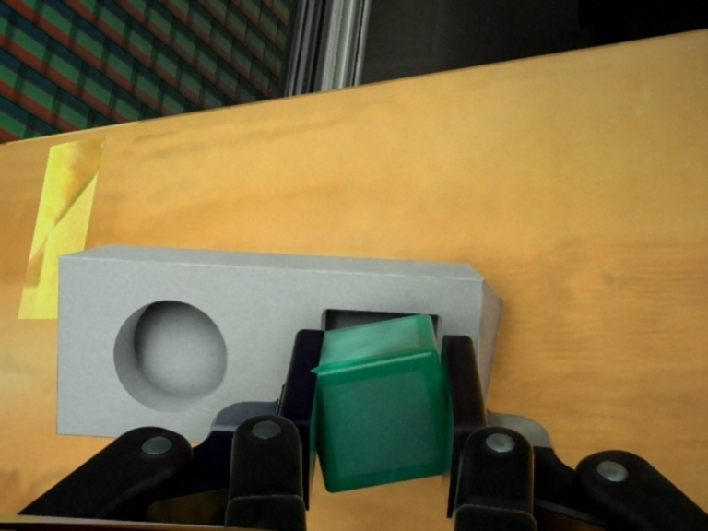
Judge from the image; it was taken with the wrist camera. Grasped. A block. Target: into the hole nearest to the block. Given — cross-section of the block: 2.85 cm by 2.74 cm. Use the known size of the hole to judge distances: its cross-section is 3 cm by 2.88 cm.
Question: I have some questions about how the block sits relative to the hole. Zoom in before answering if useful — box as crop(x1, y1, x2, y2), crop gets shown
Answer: crop(250, 230, 470, 450)
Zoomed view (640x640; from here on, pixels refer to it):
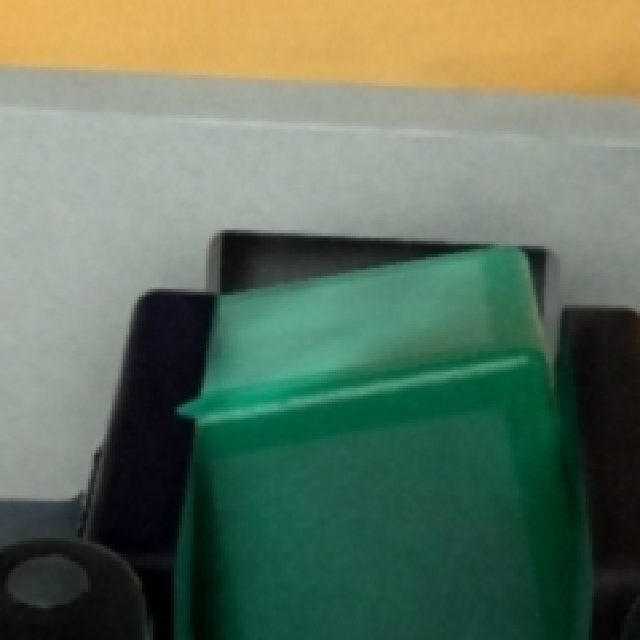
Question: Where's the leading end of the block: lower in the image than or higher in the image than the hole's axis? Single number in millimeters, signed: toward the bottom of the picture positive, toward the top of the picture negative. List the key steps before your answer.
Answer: Leading end at [381, 427], hole at [375, 405]
Gap along the axis ≈ 8.4 mm
Pushed straight in, it lands at [381, 404]
Its miss has a component of 0.8 px toward the top of the picture
Scale that way ≈ 11.47 px/mm
Offset = 0.8 / 11.47 = 0.1 mm
Final answer: -0.1
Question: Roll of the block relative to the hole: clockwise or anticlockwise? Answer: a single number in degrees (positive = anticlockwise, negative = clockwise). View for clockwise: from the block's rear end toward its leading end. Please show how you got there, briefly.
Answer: Across its leading end, its midline runs from [211, 457] to [552, 396]
Matched to the hole, that would run from [208, 417] to [554, 436]
So it's rolled about 14° anticlockwise
Final answer: 14
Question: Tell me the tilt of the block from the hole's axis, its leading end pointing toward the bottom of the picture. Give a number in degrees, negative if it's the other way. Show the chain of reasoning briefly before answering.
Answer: Leading end at [381, 427]
20 mm back along its center line: [380, 517]
If it were straight, that would be at [379, 489]
The difference has a component of 27.9 px toward the bottom of the picture
At about 13.19 px/mm, that's 27.9 / 13.19 = 2.1 mm
Its rear end leans asin(2.1 / 20) = 6° that way, so its leading end points toward the top of the picture
Final answer: -6
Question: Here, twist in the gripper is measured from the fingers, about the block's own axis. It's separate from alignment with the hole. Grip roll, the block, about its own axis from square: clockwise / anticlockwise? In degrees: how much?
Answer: Anticlockwise, 14°
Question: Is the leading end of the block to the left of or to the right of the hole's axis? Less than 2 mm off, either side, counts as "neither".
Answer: neither
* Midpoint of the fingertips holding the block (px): [381, 396]
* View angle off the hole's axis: 13°
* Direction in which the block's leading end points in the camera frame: [0.03, -0.21, 0.98]
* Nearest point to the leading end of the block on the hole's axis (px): [374, 427]
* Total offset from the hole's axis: 0.5 mm
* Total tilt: 6°
